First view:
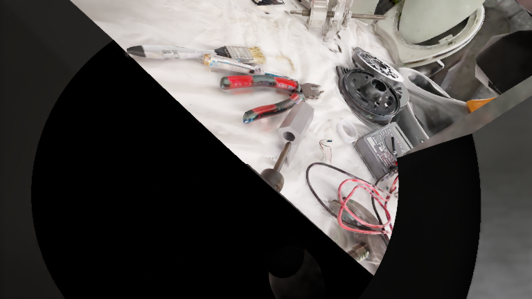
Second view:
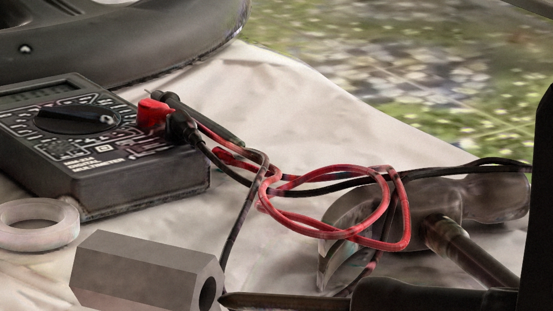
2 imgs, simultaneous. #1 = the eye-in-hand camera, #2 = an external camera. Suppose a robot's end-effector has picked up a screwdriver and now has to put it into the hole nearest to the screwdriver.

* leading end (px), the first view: (290, 141)
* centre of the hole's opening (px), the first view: (289, 136)
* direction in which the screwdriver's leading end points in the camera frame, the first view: [0.38, -0.58, 0.73]
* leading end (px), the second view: (218, 299)
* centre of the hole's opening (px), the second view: (207, 295)
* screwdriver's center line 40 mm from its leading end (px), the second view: (329, 308)
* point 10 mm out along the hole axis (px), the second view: (235, 301)
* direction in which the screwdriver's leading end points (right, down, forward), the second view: [-0.89, -0.02, 0.45]
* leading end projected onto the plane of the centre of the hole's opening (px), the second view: (213, 298)
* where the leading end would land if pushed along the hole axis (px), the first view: (290, 140)
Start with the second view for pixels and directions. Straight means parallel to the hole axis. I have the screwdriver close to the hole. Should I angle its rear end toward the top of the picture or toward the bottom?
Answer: Bottom
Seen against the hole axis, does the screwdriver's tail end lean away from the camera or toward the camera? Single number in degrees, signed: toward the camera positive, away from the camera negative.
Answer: 5
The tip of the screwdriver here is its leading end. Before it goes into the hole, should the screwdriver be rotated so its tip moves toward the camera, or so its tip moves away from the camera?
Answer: It should be rotated so its tip moves toward the camera.
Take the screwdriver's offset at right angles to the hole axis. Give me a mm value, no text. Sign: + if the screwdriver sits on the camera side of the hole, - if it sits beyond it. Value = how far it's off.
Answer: -5.6
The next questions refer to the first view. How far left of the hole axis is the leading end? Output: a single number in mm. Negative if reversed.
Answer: -3.6
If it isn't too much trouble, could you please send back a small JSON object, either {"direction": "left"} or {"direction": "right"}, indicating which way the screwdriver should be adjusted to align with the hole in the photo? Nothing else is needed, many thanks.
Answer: {"direction": "left"}
